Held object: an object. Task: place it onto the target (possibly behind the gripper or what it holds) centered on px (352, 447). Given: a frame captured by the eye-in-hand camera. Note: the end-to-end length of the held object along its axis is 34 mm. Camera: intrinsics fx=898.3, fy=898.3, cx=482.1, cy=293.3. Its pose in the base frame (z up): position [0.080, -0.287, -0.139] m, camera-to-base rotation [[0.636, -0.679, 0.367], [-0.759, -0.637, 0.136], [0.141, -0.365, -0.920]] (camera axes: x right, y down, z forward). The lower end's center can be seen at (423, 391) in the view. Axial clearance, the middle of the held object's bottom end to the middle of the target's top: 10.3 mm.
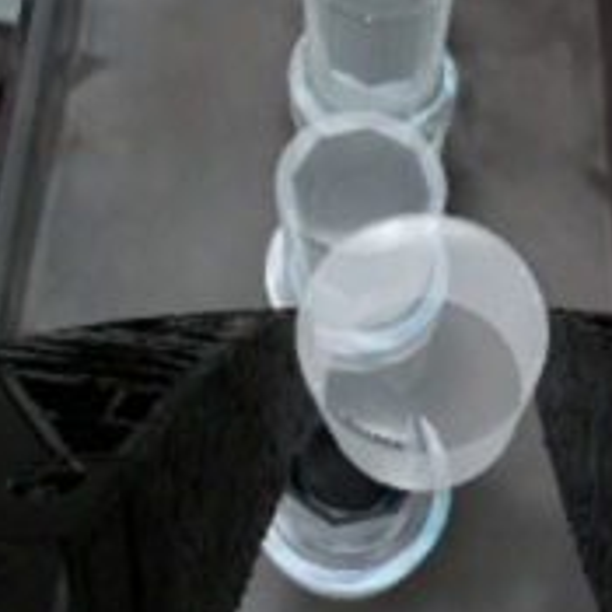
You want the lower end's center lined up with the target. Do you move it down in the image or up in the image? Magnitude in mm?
Down, 7 mm
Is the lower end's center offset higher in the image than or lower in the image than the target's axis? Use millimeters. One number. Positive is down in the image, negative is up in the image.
-7
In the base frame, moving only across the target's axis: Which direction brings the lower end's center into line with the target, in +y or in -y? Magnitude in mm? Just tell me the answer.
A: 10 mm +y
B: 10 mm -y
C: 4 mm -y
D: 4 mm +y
D
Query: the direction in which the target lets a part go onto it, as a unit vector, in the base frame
[0.00, 0.00, -1.00]
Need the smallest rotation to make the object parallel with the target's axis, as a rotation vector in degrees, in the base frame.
[3, 4, 0]
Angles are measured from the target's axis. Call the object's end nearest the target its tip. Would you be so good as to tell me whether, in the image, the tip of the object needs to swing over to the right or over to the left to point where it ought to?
It needs to swing 4.8° over to the left.
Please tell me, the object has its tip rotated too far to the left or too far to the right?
Too far to the right.
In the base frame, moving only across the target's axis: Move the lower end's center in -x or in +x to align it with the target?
-x
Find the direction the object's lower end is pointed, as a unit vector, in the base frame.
[0.08, -0.05, -1.00]
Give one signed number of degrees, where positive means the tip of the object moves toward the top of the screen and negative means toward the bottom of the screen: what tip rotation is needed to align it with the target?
-1.7
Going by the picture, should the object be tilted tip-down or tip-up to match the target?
tip-down
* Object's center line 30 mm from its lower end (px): (423, 335)
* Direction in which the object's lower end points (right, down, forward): [-0.06, 0.34, 0.94]
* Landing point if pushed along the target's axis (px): (419, 407)
